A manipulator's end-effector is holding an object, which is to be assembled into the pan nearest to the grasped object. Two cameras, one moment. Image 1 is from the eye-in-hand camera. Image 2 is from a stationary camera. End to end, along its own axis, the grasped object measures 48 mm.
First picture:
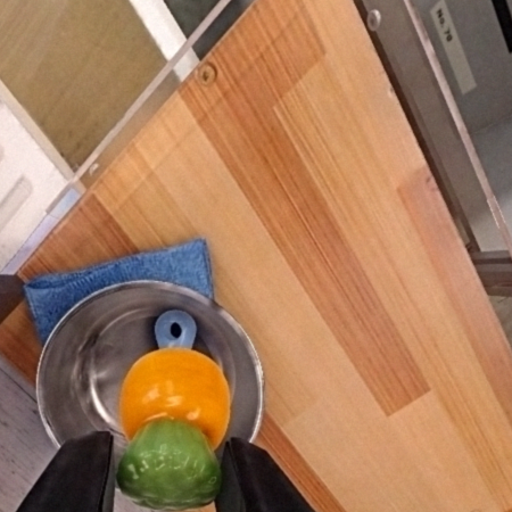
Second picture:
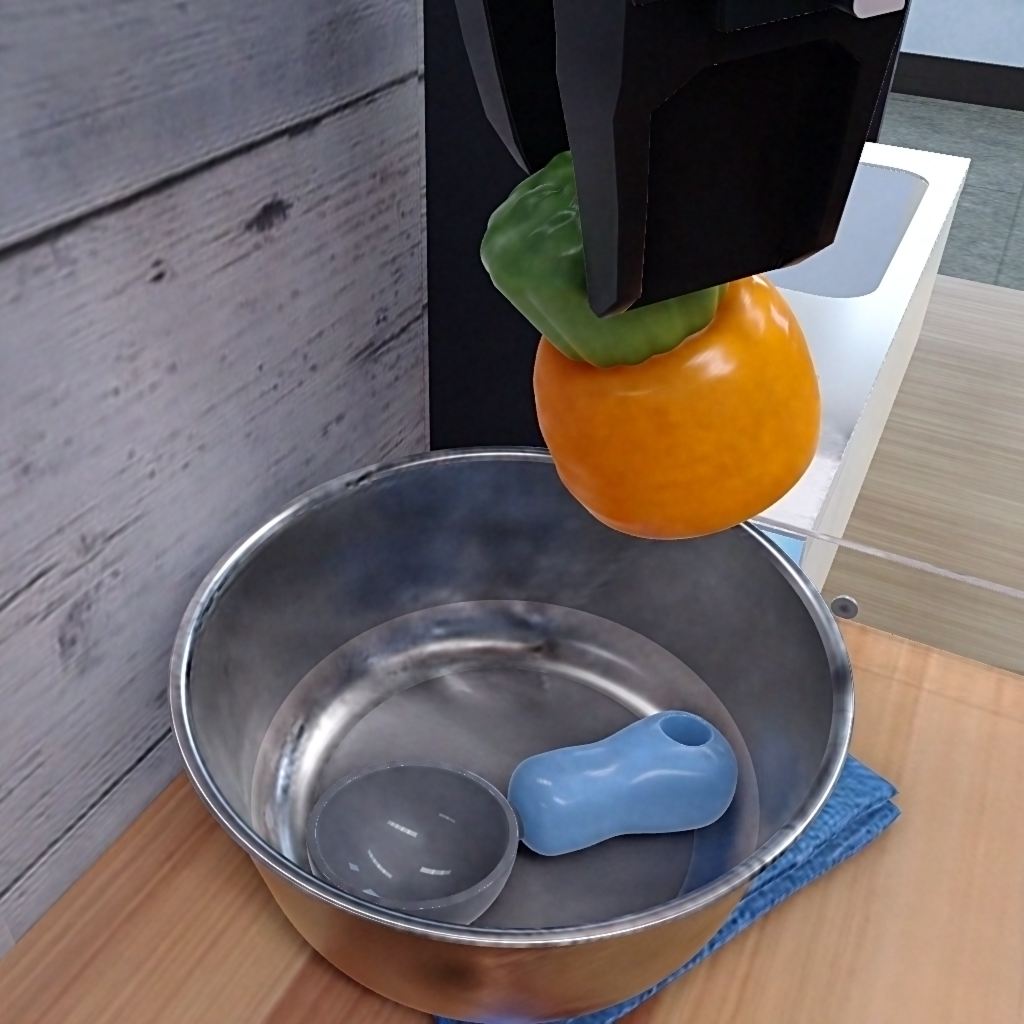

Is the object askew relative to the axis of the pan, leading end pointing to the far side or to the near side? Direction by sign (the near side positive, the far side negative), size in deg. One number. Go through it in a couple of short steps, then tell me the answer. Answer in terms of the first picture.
If it were straight, the object would be seen about 17° from end-on
It's seen about 42° from end-on
Its tail end leans 42 - 17 = 25° to the far side, so its leading end points to the near side
Final answer: 25

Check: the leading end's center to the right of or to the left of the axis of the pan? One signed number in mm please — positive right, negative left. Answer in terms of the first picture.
9.1

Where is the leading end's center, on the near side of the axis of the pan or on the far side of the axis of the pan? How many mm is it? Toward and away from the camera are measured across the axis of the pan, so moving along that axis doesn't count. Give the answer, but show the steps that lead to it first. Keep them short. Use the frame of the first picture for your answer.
The first picture: leading end at (175, 385), pan at (152, 404)
The second picture: leading end at (695, 455), pan at (515, 634)
Let g be the gap along the axis, d the offset away from the first picture's camera, and s the offset to the right in the first picture
s ≈ 9.1 mm
In the first picture it looks -9.0 mm out along the axis: 0.35 g + 0.93 d - 0.07 s = -9.0
In the second picture it looks 27.6 mm out along the axis: 0.73 g - 0.2 d - 0.65 s = 27.6
Solving: g = 39.4 mm, d = -23.8 mm
Final answer: Near side, 23.8 mm
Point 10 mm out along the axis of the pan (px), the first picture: (150, 411)
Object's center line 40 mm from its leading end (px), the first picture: (172, 474)
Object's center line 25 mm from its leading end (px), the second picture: (649, 324)
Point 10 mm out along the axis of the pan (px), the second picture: (517, 590)
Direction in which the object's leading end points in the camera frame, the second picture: [0.36, 0.65, 0.66]
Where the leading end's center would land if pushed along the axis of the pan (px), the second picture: (663, 647)
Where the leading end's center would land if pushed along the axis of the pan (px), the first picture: (176, 360)

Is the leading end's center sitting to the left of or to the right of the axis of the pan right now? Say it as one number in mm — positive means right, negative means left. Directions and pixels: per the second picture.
25.5
